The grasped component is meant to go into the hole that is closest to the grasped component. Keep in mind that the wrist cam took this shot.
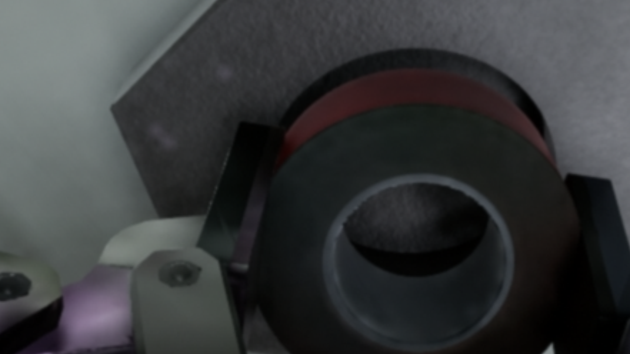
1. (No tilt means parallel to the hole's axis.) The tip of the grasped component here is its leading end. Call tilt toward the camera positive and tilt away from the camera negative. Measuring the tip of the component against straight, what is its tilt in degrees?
-11°
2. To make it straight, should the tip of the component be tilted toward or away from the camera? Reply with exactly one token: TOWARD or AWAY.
TOWARD
